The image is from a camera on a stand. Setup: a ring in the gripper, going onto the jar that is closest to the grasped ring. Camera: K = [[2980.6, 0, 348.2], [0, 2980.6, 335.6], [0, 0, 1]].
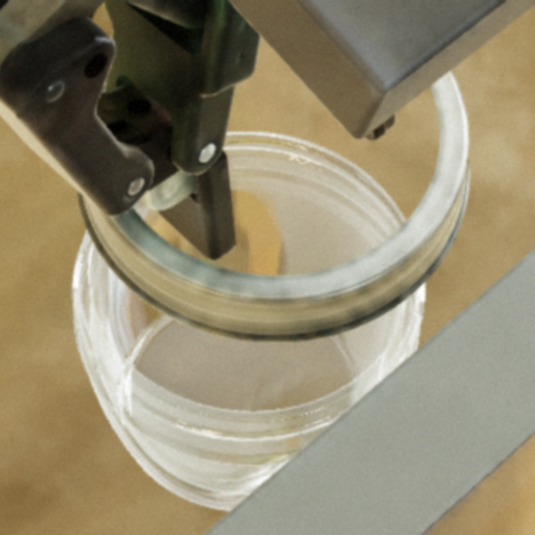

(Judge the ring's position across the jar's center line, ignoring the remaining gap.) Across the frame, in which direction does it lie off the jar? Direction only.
right

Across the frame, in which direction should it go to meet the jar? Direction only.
left

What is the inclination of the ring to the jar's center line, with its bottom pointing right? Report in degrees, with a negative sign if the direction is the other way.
+1.1

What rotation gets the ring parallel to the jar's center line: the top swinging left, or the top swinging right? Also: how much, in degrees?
right, 1.1°

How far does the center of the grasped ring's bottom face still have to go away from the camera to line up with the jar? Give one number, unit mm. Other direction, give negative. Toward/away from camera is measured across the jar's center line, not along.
+8.5

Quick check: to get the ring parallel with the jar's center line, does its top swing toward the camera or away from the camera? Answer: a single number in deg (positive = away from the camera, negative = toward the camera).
+3.0

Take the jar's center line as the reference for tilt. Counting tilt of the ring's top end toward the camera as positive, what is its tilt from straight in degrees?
3.0°
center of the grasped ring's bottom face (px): [272, 169]
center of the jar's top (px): [249, 271]
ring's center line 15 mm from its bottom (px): [273, 134]
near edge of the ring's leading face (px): [262, 344]
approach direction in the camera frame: [-0.06, 0.51, 0.86]
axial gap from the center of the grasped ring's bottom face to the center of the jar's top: 56.9 mm
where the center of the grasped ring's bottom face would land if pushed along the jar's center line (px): [263, 302]
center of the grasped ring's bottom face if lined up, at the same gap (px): [257, 137]
